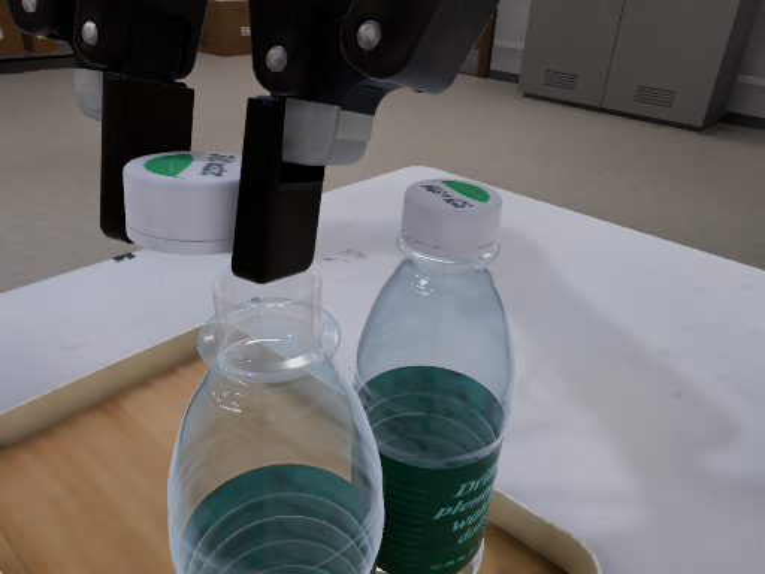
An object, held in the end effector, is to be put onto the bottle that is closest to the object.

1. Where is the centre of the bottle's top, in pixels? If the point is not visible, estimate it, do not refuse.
[267, 278]
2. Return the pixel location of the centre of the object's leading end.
[203, 230]
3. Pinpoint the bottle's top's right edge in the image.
[321, 275]
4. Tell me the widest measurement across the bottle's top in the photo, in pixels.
110
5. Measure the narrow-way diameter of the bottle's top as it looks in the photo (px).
51
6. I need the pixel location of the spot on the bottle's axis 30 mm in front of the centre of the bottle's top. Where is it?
[261, 153]
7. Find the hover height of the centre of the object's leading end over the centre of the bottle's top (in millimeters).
9.6
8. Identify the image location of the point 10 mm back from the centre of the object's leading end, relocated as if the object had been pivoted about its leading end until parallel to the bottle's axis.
[198, 189]
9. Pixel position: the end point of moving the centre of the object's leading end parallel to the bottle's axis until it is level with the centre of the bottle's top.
[207, 267]
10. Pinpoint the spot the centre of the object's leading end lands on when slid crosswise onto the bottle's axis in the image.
[265, 241]
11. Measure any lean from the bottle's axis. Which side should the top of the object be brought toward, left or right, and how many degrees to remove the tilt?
Left, 2°
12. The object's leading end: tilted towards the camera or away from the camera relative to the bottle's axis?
Towards
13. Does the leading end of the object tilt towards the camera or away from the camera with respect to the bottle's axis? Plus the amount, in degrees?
5° towards
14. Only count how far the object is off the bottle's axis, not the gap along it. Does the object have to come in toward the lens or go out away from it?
in
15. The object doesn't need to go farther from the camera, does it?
No, it doesn't.
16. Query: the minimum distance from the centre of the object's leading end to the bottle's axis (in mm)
15.9
